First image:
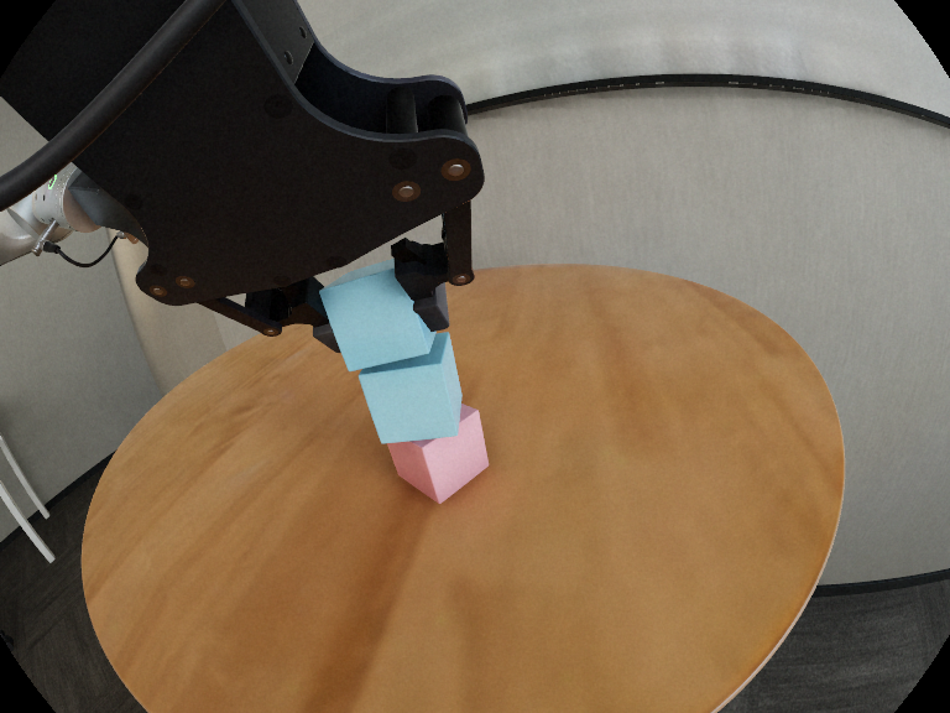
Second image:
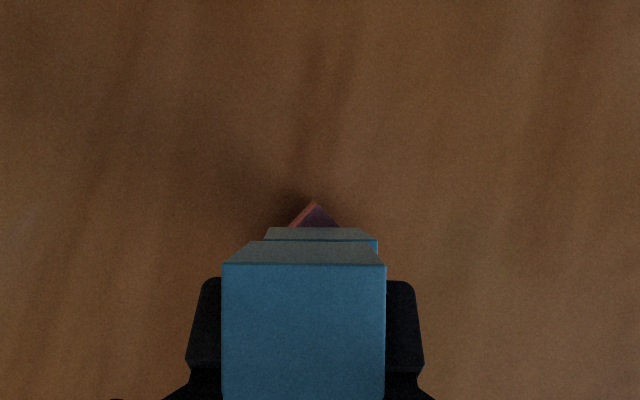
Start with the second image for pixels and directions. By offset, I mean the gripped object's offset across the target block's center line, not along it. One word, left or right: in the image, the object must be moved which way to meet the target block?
right

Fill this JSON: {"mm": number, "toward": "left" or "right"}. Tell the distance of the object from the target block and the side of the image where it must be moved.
{"mm": 3.0, "toward": "right"}

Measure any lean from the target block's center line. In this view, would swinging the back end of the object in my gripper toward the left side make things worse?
Yes
